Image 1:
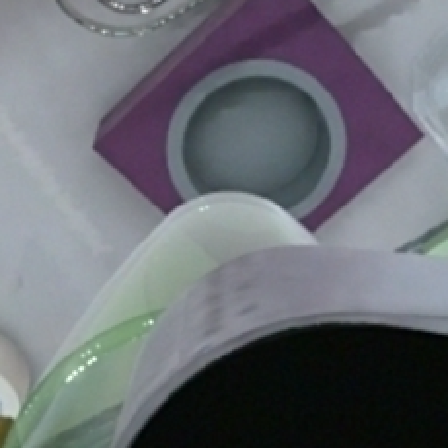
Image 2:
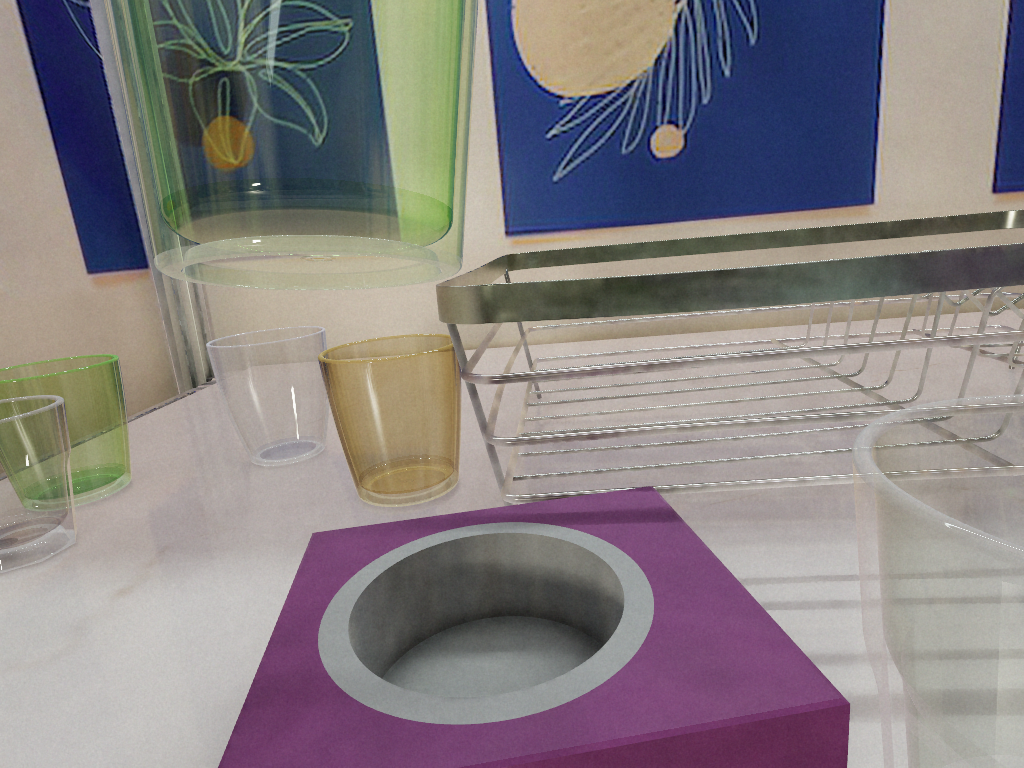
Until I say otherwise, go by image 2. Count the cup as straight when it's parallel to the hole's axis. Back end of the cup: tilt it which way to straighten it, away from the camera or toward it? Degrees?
Toward the camera, 10°
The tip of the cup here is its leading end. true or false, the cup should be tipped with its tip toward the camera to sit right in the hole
false
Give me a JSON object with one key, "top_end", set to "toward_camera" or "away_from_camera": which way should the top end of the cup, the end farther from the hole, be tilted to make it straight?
{"top_end": "toward_camera"}
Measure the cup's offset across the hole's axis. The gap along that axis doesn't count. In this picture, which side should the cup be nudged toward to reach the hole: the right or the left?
It should be nudged toward the right.
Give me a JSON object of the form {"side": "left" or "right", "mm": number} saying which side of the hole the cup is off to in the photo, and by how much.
{"side": "left", "mm": 27}
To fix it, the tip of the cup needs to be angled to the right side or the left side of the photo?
It needs to be angled to the right side.
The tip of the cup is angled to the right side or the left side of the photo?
It is angled to the left side.
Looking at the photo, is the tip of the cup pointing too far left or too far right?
It's pointing too far left.
